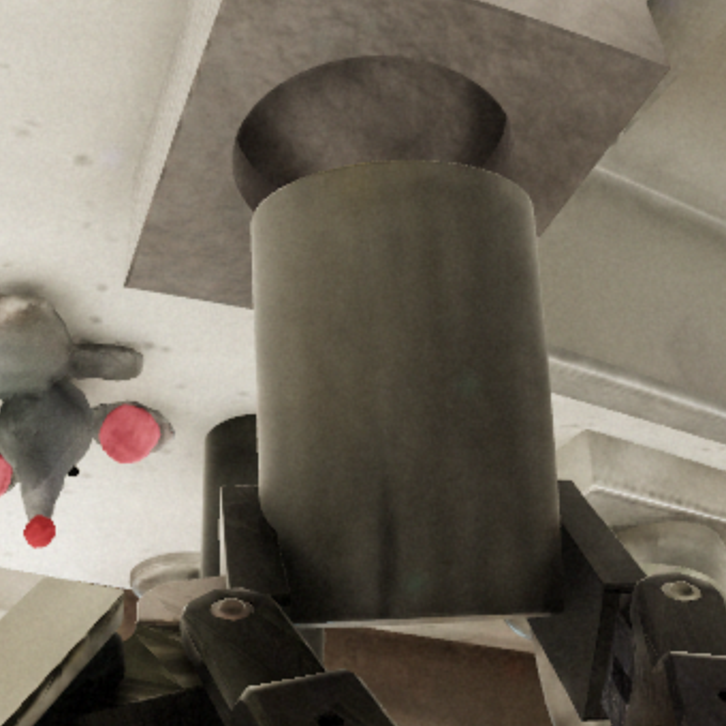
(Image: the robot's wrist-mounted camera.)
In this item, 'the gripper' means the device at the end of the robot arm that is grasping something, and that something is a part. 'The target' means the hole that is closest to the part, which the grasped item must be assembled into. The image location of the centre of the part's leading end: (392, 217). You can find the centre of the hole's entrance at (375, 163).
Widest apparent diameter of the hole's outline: 284 px
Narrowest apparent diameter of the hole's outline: 197 px
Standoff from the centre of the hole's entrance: 12.1 mm

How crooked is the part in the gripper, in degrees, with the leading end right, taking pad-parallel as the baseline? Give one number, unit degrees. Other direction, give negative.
0
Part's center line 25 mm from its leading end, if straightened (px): (404, 348)

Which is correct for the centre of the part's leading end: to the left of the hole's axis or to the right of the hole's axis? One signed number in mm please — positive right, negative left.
1.9
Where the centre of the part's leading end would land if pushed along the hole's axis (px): (386, 162)

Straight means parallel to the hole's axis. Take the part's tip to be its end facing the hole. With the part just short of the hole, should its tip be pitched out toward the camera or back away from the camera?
Back away from the camera

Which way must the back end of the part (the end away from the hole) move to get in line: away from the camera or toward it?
Toward it
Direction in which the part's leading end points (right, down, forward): [-0.04, -0.99, 0.10]
